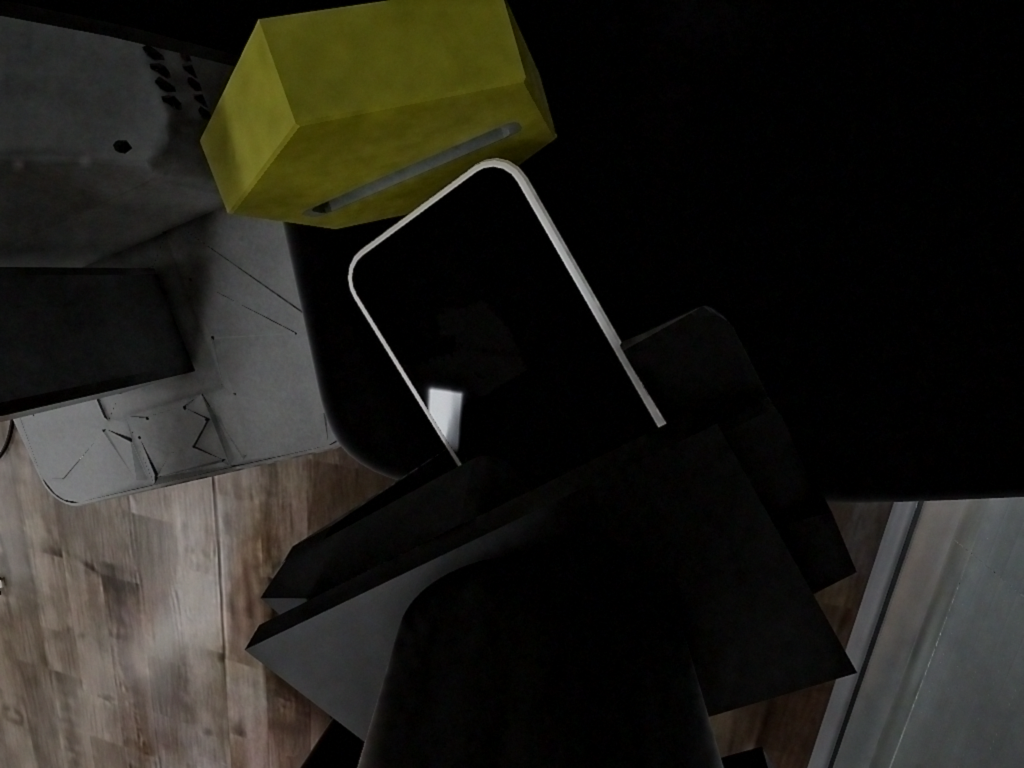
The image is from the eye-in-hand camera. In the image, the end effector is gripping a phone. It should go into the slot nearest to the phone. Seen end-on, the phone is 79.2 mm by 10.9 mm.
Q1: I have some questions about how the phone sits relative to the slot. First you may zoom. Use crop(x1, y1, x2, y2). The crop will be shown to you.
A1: crop(100, 90, 660, 650)
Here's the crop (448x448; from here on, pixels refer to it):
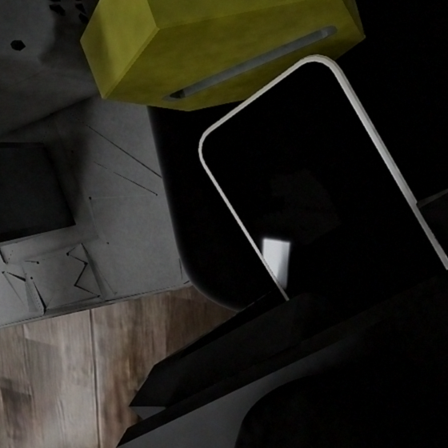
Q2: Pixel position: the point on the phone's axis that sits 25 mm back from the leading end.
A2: (282,143)
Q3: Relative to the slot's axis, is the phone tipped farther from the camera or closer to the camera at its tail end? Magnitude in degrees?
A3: 5° closer
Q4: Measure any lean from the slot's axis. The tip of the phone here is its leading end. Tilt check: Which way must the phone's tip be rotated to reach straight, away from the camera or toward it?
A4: The tip must be rotated 5° toward the camera.
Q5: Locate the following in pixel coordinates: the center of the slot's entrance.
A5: (245,66)
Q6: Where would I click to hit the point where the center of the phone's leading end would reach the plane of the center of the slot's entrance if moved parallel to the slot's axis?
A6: (245,67)
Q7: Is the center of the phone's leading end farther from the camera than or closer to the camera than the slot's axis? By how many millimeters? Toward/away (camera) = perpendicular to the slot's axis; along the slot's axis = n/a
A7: 0.3 mm farther
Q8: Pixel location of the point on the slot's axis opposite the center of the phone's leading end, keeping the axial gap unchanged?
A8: (254,95)
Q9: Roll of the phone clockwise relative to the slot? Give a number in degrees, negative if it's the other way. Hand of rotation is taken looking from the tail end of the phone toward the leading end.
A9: 1
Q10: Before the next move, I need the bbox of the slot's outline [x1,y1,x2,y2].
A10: [169, 30, 327, 98]
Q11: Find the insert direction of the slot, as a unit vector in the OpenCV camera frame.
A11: [-0.30, -0.94, -0.15]
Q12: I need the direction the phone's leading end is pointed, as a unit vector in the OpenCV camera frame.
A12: [-0.51, -0.86, -0.08]
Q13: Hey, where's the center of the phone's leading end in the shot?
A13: (254,95)
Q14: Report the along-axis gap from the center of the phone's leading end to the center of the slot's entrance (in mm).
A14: 13.0
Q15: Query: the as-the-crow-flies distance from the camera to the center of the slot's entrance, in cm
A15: 19.4 cm
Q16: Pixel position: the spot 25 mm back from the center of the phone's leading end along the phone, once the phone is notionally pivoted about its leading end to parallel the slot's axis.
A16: (271,149)
